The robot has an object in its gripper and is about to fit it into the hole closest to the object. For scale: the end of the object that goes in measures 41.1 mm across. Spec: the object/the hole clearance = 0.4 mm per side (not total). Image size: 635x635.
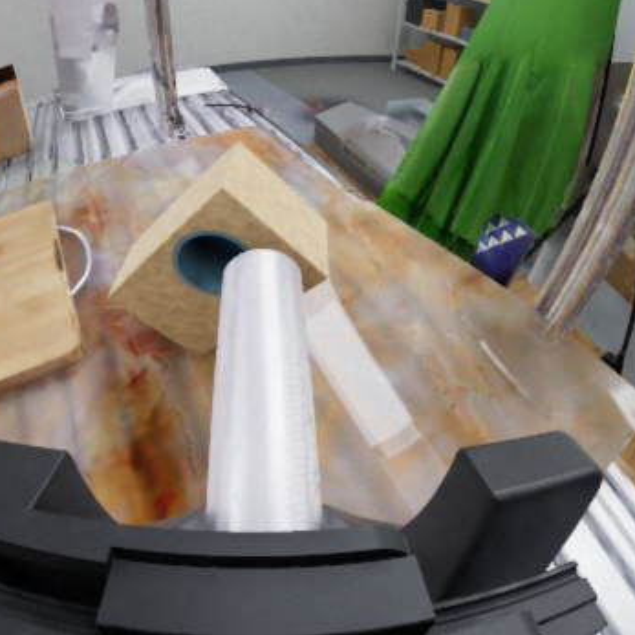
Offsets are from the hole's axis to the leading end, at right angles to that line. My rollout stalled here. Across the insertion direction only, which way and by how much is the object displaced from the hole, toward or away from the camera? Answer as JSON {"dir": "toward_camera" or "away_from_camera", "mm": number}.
{"dir": "toward_camera", "mm": 9.1}
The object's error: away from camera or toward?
Toward the camera.
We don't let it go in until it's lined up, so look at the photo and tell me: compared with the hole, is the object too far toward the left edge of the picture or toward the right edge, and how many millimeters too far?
Toward the right edge, 27.4 mm
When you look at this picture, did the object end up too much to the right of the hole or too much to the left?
right
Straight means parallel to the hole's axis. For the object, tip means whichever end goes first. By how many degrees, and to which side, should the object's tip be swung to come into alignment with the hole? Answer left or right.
5.6 degrees, right
